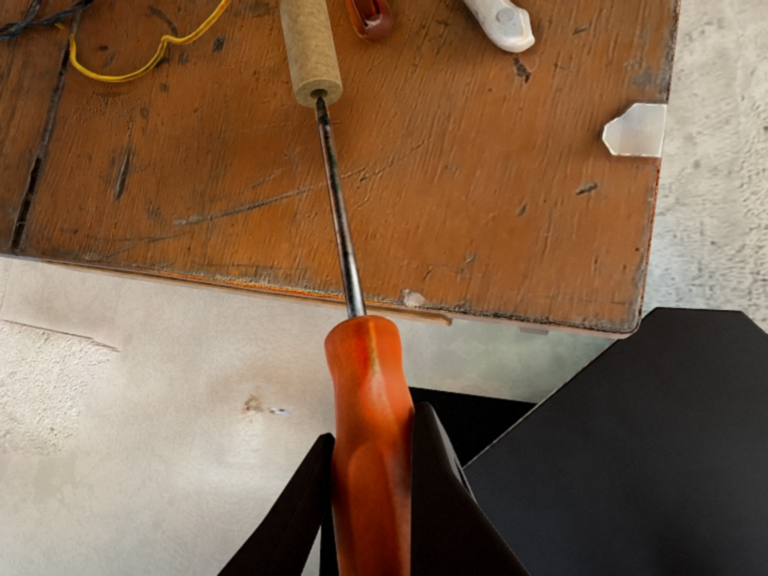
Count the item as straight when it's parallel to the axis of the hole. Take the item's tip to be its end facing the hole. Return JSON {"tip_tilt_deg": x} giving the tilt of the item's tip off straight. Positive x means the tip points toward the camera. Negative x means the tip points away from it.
{"tip_tilt_deg": -20.6}
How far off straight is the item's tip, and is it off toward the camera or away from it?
20.6°, away from the camera
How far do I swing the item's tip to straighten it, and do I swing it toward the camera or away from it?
20.6°, toward the camera
